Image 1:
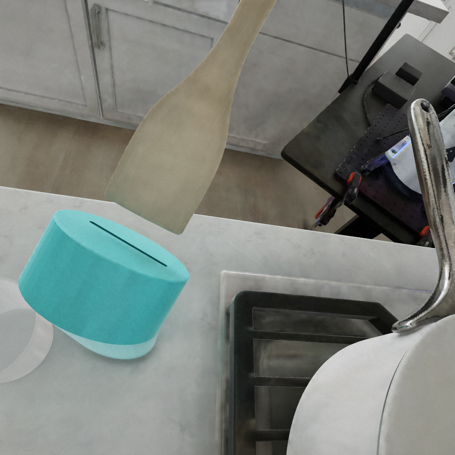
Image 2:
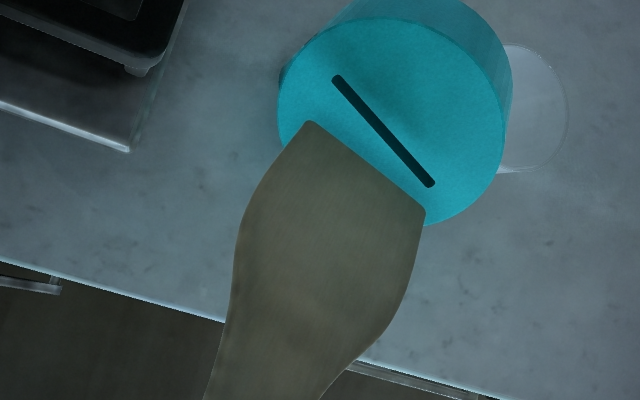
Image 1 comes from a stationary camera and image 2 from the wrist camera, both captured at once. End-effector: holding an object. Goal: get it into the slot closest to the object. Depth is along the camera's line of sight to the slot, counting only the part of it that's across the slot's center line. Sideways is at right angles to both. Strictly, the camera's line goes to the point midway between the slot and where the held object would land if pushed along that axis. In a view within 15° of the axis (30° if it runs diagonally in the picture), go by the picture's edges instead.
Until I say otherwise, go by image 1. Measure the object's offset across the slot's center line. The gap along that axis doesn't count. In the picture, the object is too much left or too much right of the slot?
Too much left

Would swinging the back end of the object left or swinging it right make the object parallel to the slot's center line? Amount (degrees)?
1° right

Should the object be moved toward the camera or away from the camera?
toward the camera

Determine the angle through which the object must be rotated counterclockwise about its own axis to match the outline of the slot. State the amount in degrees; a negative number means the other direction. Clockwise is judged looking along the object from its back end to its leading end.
-10
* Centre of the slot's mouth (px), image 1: [128, 243]
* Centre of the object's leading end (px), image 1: [141, 217]
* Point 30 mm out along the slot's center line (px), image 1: [149, 205]
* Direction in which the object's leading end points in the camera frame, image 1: [-0.49, 0.87, 0.04]
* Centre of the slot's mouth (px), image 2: [384, 132]
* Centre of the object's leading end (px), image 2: [368, 164]
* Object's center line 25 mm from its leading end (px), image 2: [351, 198]
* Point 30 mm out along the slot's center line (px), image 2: [365, 168]
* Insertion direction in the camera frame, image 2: [0.31, -0.53, 0.79]
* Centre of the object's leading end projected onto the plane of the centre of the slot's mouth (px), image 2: [380, 142]
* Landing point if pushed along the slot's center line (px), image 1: [128, 241]

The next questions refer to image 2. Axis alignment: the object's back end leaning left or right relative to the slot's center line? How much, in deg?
1° right
